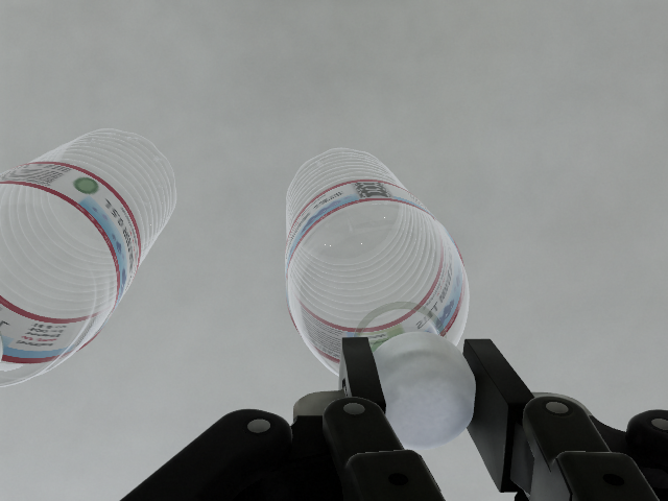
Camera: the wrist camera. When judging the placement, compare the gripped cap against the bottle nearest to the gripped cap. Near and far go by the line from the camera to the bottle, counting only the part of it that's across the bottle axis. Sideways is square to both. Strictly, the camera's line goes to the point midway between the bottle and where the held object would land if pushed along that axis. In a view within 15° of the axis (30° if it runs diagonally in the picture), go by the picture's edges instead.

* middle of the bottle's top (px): (406, 364)
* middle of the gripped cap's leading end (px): (415, 381)
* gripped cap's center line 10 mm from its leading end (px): (422, 399)
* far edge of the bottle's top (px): (420, 397)
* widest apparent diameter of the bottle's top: 83 px
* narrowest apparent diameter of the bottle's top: 72 px
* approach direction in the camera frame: [-0.09, -0.31, 0.95]
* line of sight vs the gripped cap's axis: 27°
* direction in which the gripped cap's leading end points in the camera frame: [-0.05, -0.24, 0.97]
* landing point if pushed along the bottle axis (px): (410, 369)
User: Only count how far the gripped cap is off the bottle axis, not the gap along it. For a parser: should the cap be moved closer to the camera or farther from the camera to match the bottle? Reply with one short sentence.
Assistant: It should be moved closer to the camera.
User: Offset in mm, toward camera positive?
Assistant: -1.9 mm
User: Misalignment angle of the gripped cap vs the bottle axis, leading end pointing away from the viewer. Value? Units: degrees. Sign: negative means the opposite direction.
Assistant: 5
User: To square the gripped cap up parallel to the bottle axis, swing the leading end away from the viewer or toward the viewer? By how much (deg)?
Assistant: 5° toward
